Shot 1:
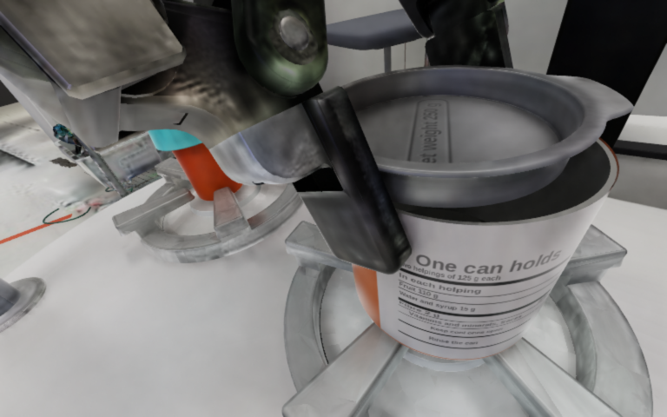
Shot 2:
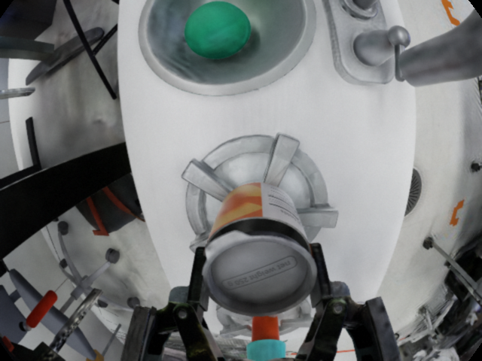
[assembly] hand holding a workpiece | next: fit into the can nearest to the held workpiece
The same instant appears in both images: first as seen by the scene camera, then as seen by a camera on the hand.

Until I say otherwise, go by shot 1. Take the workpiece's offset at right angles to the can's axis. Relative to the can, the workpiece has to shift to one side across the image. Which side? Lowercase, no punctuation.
right

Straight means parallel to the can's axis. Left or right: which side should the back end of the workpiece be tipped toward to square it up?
Left

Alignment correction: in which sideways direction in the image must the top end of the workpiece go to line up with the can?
Left

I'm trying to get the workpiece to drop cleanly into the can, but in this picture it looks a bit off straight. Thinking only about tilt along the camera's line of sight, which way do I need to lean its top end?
Away from the camera

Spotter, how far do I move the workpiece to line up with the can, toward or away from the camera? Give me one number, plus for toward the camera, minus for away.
+1.4 mm
